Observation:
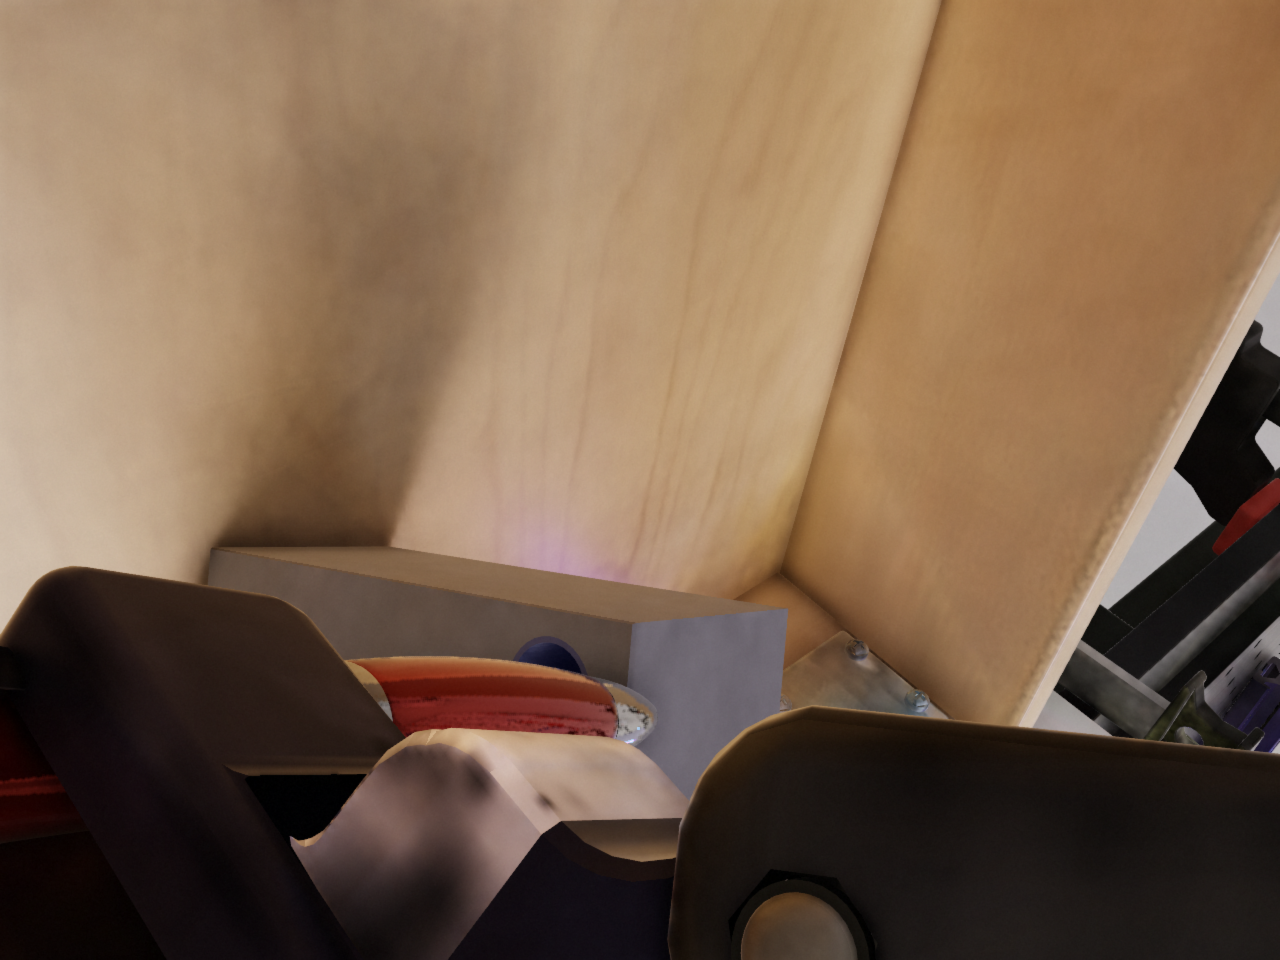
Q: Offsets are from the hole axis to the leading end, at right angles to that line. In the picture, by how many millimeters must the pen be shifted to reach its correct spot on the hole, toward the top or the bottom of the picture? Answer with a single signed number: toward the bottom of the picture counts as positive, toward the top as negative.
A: -5 mm

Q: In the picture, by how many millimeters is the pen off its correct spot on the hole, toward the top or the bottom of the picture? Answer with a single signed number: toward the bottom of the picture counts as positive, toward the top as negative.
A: +5 mm

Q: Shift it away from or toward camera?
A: Away

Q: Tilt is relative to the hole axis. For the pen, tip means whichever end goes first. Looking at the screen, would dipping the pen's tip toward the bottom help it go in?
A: No

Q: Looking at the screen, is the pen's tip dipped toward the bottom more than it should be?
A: Yes

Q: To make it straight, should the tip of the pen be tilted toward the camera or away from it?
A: The tip should be tilted 7.3° toward the camera.
